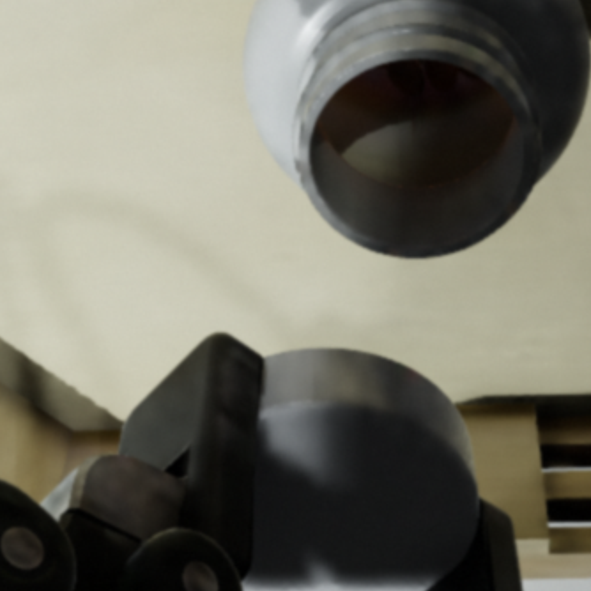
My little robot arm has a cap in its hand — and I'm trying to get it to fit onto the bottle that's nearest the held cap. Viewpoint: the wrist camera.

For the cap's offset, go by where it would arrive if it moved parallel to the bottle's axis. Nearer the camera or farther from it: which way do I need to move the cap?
Nearer the camera.

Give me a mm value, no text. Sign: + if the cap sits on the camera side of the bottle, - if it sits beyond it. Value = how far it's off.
-25.7

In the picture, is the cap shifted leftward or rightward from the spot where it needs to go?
It's shifted leftward.

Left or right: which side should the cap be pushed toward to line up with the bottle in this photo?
right

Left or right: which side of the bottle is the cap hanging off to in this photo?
left

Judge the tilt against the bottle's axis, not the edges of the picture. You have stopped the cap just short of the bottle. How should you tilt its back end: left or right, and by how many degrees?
Left, 4°
